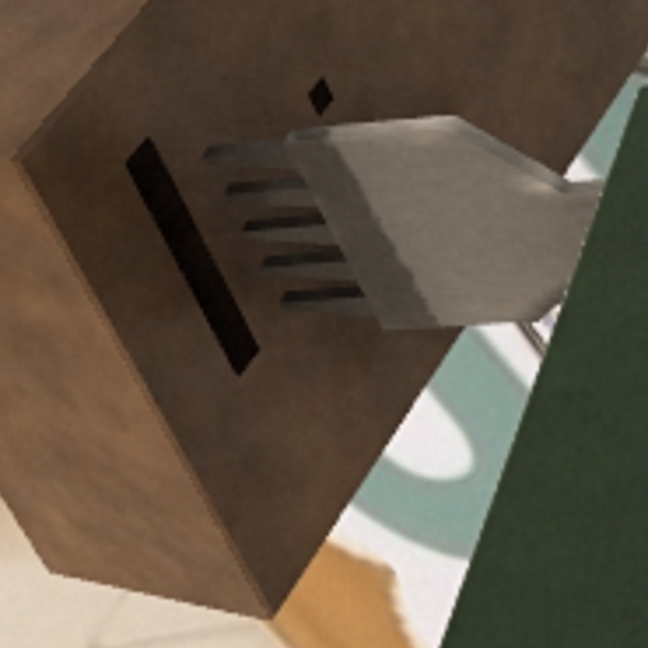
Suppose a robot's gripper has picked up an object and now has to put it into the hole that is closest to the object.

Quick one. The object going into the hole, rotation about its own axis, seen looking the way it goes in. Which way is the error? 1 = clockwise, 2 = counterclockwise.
2

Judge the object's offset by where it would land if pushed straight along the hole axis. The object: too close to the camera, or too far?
Too far

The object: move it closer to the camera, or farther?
Closer

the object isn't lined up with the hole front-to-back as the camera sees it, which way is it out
back, away from the camera

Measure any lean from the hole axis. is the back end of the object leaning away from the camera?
yes

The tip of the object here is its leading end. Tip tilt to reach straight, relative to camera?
4° away from the camera.

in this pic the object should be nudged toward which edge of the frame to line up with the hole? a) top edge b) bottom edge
b

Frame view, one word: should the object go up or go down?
down

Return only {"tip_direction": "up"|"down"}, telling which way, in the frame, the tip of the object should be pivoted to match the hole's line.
{"tip_direction": "up"}
